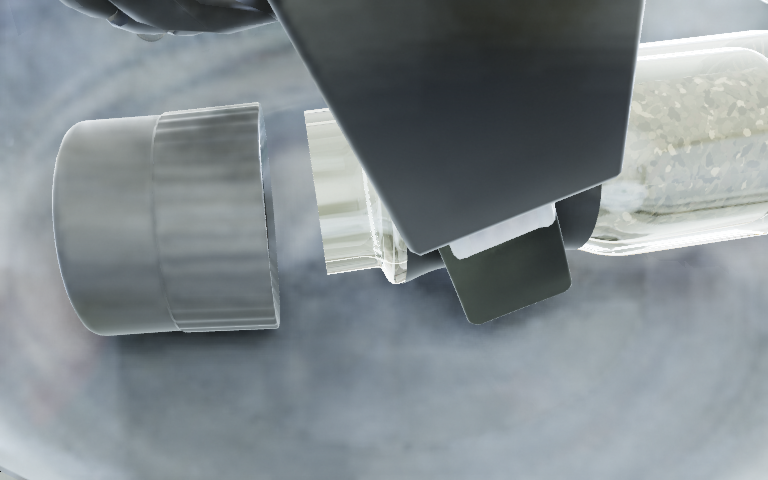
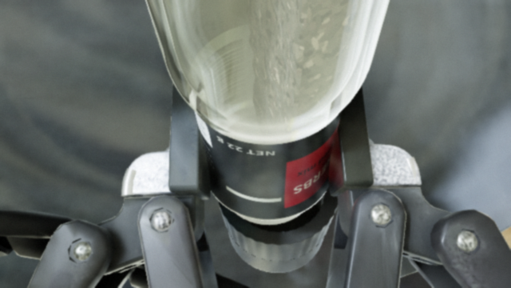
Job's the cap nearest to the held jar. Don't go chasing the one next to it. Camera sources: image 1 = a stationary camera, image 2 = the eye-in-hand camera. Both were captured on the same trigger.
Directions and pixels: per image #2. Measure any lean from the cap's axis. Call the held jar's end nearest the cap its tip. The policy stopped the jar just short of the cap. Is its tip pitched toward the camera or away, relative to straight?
Its tip is pitched away from the camera.

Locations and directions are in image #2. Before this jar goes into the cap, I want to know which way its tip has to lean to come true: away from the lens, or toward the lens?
Toward the lens

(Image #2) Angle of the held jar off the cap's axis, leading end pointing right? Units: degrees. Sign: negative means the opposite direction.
0

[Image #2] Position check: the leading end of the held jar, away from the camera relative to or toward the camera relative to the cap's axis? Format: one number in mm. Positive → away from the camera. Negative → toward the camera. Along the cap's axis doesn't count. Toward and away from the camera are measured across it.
-2.4

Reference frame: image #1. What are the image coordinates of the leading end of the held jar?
(315, 193)

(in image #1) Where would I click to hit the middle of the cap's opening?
(269, 215)

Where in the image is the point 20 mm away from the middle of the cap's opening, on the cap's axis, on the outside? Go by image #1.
(369, 208)

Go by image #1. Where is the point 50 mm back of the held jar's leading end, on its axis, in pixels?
(553, 162)

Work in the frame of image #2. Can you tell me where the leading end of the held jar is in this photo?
(268, 178)

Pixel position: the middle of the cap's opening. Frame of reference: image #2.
(277, 186)

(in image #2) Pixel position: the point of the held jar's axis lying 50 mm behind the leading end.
(268, 79)

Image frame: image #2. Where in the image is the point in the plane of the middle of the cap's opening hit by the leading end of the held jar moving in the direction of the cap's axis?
(268, 192)

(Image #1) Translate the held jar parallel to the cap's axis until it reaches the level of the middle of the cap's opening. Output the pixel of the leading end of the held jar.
(268, 196)
